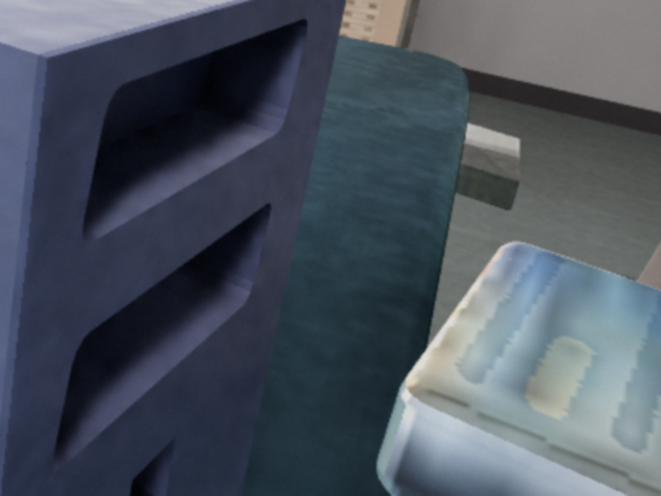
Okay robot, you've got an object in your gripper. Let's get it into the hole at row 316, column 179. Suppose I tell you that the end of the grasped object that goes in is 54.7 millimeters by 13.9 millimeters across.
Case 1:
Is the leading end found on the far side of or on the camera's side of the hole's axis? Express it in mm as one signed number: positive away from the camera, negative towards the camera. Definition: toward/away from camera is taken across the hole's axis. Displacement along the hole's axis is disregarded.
2
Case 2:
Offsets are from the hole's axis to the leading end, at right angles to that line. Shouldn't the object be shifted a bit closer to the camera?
Yes
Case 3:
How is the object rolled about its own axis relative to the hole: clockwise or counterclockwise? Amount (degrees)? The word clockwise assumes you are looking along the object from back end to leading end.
0°
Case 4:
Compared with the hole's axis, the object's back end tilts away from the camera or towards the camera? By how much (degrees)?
Towards, 1°
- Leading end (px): (442, 341)
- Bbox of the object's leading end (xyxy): [371, 242, 494, 474]
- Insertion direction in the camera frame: [-0.84, -0.28, 0.46]
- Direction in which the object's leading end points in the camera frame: [-0.84, -0.29, 0.47]
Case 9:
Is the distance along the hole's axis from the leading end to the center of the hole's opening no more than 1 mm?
No
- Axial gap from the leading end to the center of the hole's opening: 35 mm
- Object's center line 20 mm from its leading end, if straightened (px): (599, 404)
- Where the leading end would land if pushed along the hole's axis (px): (212, 248)
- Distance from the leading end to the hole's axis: 11 mm
